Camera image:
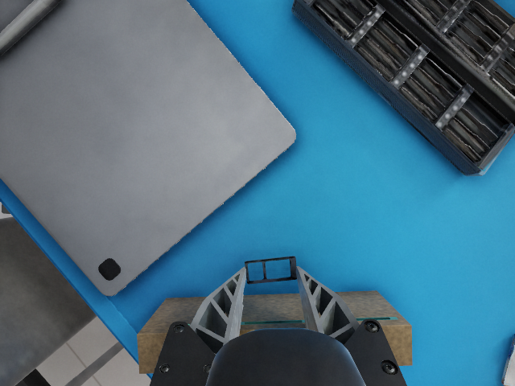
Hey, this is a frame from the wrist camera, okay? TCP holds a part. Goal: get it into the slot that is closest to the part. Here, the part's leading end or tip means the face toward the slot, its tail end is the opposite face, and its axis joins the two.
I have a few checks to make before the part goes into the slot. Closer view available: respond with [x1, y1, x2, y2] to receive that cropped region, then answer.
[220, 230, 340, 350]
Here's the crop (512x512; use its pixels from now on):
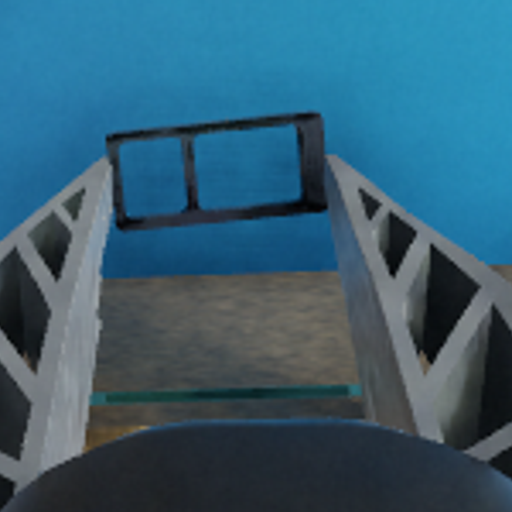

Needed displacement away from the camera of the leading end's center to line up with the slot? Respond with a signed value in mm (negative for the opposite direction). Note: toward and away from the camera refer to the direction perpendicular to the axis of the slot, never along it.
-13.1

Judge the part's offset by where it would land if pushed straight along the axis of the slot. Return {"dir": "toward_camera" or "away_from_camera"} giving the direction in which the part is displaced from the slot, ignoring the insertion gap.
{"dir": "away_from_camera"}

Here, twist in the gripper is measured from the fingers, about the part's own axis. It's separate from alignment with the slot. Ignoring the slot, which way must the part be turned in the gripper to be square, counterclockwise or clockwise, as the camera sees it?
It must be turned clockwise in the gripper.

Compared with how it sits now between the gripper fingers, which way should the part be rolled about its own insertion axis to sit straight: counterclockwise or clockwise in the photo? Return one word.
clockwise

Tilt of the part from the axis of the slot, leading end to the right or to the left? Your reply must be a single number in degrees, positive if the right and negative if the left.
+0.4

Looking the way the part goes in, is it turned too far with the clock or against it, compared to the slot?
Against it

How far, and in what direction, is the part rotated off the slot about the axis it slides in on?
8.8 degrees counterclockwise

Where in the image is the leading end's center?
(223, 220)

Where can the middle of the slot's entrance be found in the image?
(227, 394)

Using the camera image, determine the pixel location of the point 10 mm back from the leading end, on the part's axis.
(219, 150)

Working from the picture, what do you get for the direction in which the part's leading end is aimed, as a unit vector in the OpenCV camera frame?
[0.05, 1.00, 0.06]

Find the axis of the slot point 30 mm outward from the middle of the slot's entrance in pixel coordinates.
(218, 168)

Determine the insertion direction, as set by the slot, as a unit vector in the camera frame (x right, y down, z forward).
[0.04, 1.00, 0.05]

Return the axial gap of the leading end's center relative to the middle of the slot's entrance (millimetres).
18.6

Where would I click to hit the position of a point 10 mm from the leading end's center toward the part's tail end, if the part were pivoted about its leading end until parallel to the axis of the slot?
(220, 150)

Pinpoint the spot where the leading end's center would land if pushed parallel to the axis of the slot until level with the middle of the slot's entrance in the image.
(228, 350)
